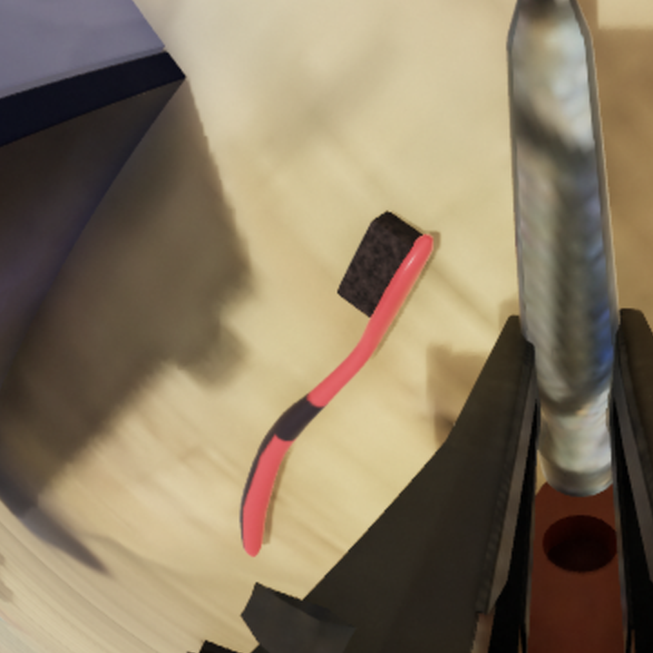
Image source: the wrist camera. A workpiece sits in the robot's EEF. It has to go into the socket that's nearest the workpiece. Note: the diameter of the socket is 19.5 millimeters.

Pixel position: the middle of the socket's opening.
(580, 542)

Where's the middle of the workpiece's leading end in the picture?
(580, 464)

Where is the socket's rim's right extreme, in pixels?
(619, 543)

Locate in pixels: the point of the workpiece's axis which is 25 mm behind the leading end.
(575, 399)

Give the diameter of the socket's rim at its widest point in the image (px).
76

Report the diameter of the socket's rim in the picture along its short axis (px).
57

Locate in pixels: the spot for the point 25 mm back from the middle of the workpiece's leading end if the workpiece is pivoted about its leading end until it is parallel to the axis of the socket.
(583, 380)

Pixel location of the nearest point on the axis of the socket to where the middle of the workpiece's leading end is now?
(584, 453)

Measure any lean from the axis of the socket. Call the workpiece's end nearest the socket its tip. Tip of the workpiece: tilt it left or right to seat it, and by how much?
Left by 3°

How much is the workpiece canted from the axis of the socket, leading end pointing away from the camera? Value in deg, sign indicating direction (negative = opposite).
12

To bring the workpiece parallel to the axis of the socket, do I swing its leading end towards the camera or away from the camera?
towards

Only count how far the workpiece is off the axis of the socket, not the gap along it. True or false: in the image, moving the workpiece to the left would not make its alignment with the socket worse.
False

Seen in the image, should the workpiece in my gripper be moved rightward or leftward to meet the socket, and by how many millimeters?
Rightward, 0.7 mm
